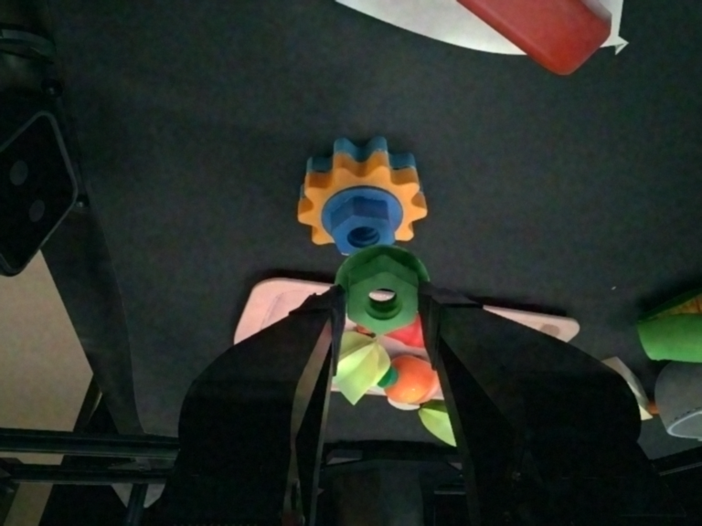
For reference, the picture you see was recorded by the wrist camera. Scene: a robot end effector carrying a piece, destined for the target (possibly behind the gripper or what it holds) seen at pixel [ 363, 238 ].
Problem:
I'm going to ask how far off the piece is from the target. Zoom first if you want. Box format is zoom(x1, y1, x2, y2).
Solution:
zoom(300, 190, 480, 370)
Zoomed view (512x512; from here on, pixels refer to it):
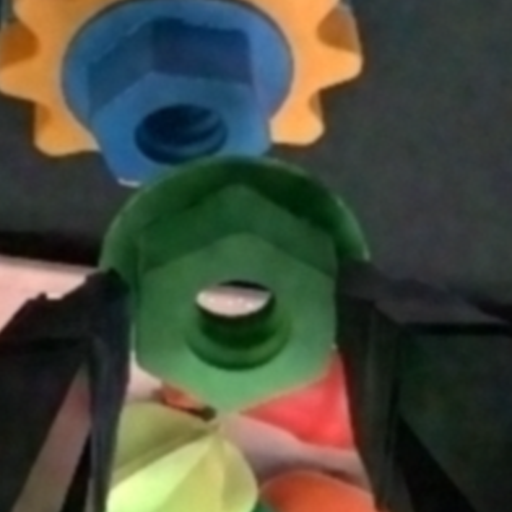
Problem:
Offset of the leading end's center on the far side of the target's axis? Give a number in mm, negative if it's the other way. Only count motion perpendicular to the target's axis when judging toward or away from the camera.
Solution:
-0.3
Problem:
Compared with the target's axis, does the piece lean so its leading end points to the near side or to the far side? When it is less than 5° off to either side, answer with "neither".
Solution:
Far side
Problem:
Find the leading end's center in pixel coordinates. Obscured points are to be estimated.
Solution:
(232, 271)
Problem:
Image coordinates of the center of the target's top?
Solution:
(181, 136)
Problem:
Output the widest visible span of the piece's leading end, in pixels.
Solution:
267 px
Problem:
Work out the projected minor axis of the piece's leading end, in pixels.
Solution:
225 px
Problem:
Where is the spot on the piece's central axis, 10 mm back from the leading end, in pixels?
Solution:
(235, 315)
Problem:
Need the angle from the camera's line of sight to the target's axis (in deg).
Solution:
49.0°
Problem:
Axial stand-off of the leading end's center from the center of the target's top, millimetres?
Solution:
23.9 mm
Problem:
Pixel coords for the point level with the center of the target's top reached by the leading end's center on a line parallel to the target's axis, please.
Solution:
(220, 132)
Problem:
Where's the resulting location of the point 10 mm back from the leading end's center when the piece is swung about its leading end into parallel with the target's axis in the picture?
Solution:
(238, 338)
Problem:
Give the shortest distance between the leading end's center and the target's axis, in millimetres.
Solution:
5.6 mm
